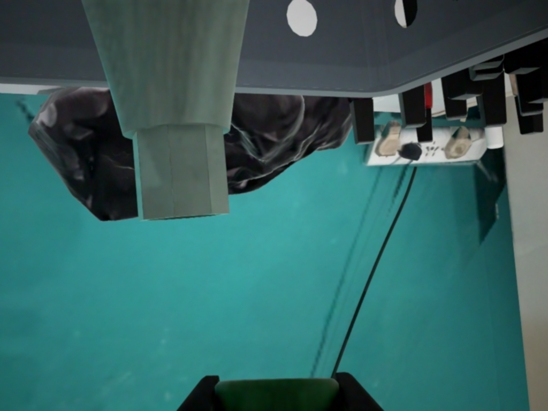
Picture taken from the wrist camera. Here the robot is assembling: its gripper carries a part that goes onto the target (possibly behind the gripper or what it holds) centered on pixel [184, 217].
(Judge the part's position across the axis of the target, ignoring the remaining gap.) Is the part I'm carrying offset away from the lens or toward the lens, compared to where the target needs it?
It's offset toward the lens.

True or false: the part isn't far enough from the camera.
True

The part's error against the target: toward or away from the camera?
Toward

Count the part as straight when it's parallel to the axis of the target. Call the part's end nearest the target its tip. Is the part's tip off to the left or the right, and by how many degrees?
The right, 5°

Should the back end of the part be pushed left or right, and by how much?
Right, 5°

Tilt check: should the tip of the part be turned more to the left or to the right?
left

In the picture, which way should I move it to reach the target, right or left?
left

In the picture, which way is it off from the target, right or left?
right

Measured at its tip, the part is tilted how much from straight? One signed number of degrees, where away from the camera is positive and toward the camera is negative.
+15°

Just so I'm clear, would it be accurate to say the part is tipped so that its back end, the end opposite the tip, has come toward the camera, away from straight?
Yes

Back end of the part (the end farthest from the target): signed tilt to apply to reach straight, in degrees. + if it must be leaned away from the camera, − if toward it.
15°
